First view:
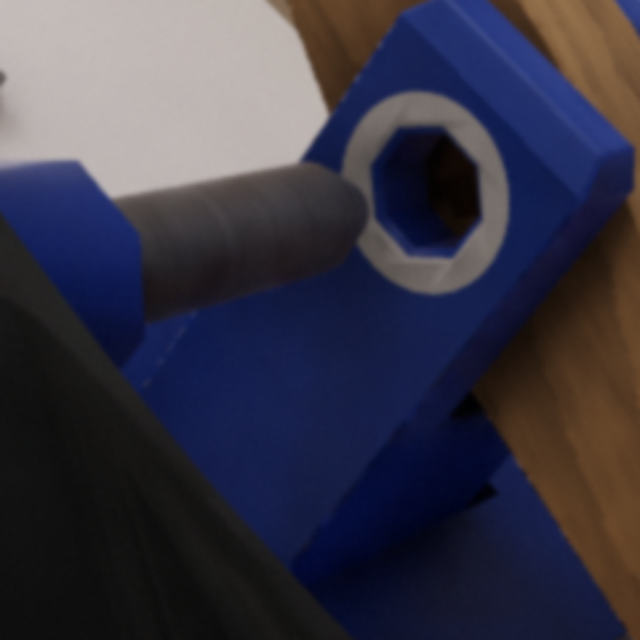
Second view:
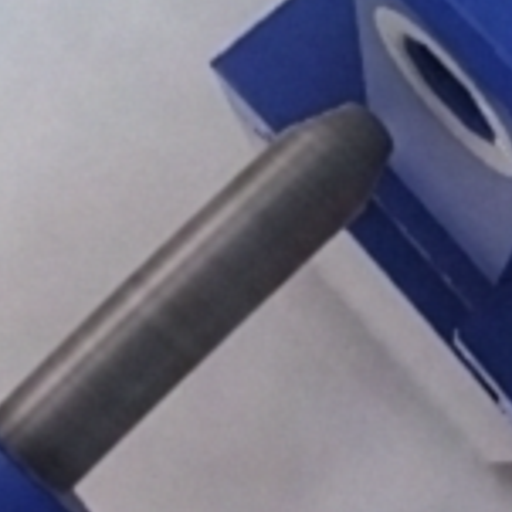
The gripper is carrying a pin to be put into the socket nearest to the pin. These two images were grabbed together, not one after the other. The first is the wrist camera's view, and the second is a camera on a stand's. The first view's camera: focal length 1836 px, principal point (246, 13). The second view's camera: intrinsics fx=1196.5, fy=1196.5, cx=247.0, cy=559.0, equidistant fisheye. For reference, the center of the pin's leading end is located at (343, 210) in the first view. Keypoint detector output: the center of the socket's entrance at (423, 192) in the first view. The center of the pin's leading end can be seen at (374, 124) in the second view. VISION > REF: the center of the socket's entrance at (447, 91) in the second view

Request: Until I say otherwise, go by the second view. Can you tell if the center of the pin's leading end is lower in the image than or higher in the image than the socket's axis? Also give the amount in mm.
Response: 1 mm higher
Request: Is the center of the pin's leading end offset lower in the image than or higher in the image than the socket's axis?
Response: higher
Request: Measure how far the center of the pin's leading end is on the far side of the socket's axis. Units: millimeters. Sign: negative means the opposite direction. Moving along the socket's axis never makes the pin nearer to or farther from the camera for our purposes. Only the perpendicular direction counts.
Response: 3
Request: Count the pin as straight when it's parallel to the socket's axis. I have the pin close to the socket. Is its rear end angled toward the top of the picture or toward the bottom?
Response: Bottom
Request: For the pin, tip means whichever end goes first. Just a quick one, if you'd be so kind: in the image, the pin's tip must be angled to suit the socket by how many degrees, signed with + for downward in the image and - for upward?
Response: +3°
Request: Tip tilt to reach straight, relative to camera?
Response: 7° toward the camera.
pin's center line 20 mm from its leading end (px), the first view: (188, 247)
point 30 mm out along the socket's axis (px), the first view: (144, 258)
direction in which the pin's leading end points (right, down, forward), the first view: [0.54, -0.03, 0.84]
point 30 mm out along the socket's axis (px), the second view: (118, 368)
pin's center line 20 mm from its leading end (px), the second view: (171, 313)
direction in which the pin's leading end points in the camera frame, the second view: [0.72, -0.69, -0.05]
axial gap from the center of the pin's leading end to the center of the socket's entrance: 5 mm
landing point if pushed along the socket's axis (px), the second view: (426, 82)
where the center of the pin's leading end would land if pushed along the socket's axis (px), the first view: (383, 200)
